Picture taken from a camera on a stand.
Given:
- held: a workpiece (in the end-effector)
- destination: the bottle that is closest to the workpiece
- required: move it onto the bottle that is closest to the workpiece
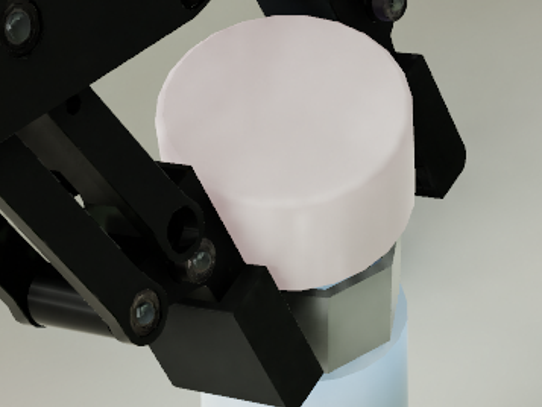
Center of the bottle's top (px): [304, 229]
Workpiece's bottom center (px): [291, 190]
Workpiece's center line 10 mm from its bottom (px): [287, 137]
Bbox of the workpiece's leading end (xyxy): [167, 97, 415, 290]
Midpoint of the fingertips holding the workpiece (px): [321, 256]
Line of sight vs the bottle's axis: 48°
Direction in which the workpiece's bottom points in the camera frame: [0.02, 0.67, 0.75]
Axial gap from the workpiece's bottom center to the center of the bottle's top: 5.7 mm
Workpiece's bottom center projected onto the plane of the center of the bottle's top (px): [291, 225]
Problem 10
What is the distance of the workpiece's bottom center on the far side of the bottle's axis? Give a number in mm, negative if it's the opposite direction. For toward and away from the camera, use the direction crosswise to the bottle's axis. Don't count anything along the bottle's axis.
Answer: 0.6
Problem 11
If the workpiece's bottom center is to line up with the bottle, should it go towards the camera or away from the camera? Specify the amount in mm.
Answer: 0.6 mm towards
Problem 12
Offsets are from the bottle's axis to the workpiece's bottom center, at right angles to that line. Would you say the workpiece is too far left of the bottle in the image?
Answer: Yes
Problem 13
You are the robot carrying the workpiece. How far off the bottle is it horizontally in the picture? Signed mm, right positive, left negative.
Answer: -1.5 mm
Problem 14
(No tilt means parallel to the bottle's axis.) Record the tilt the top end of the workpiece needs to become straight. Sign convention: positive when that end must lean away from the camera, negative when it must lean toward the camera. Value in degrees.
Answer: 10°
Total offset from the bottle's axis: 1.6 mm
